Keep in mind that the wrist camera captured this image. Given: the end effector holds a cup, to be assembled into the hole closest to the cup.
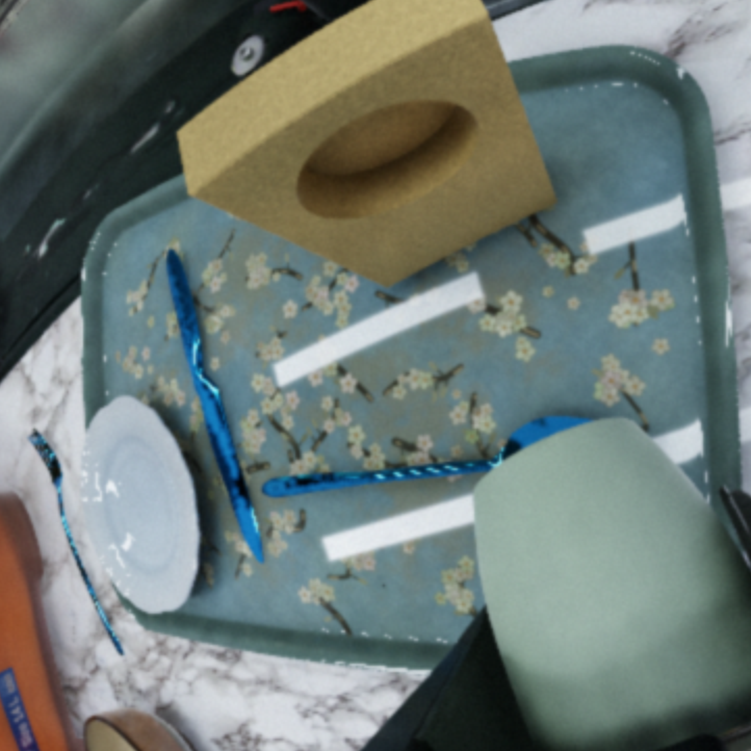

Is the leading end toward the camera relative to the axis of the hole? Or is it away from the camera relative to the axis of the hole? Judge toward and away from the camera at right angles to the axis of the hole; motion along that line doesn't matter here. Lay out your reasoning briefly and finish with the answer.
Leading end at (554, 460), hole at (389, 164)
Gap along the axis ≈ 108.2 mm
Pushed straight in, it lands at (415, 140)
Its miss has a component of 12.0 px toward the camera
Scale that way ≈ 1.6 px/mm
Offset = 12.0 / 1.6 = 7.5 mm
Answer: toward
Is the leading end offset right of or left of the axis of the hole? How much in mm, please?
right, 10.4 mm
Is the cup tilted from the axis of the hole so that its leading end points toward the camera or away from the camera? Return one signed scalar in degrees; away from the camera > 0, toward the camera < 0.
16
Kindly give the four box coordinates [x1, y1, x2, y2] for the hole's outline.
[296, 100, 479, 219]
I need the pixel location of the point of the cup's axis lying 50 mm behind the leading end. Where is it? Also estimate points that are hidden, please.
(631, 626)
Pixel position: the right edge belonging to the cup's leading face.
(635, 424)
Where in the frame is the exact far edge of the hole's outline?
(407, 203)
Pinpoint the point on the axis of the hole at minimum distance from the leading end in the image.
(520, 475)
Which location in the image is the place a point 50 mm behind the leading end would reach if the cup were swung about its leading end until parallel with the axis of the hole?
(627, 618)
